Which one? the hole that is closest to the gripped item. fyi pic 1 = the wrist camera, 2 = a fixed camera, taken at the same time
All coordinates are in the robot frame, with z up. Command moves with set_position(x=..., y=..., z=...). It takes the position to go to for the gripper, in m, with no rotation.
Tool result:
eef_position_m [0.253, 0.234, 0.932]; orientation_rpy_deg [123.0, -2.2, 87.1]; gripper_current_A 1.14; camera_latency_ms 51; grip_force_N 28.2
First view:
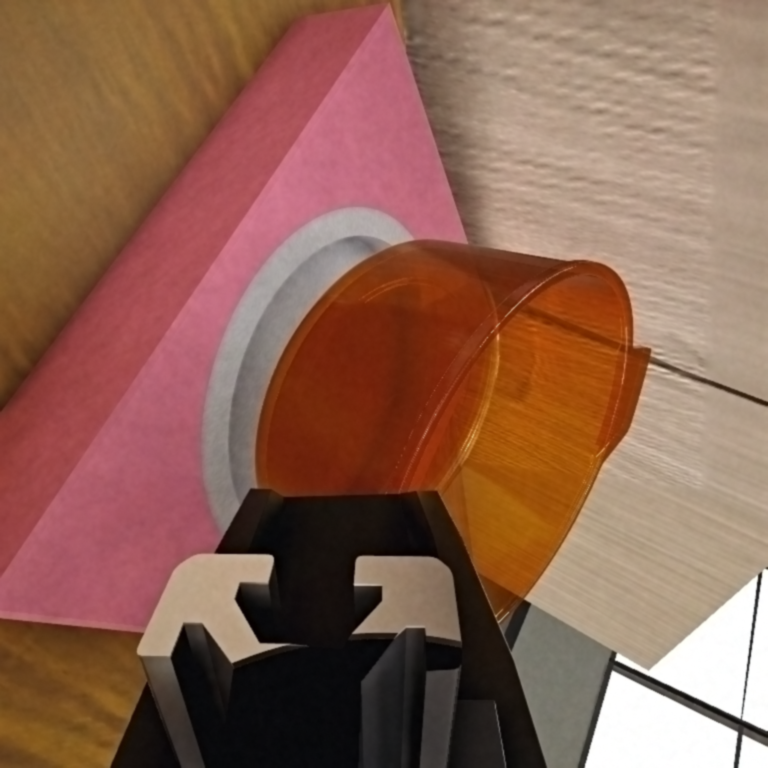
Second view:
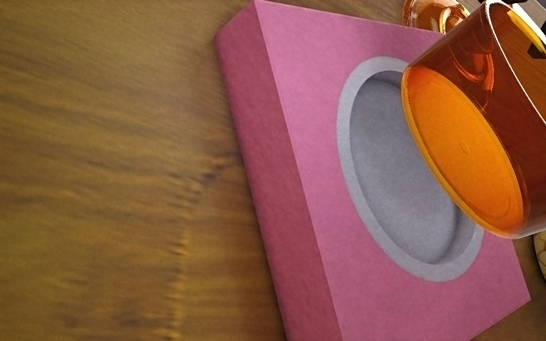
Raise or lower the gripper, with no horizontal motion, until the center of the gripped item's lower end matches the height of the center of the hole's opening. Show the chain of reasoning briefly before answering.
Now at [0.253, 0.234, 0.932]
Move by [0.000, 0.000, -0.017]
x: 0.253 + 0.000 = 0.253
y: 0.234 + 0.000 = 0.234
z: 0.932 - 0.017 = 0.915
So: set_position(x=0.253, y=0.234, z=0.915)
